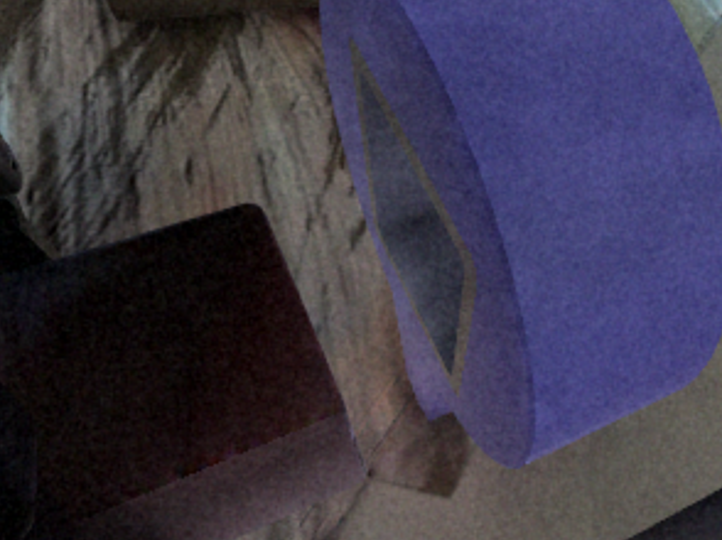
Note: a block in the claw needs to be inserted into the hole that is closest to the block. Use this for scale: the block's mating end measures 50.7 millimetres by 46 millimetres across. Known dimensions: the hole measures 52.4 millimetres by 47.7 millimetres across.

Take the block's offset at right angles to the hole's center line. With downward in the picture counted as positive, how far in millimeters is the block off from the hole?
+16 mm

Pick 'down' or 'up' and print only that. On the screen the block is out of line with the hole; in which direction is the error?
down
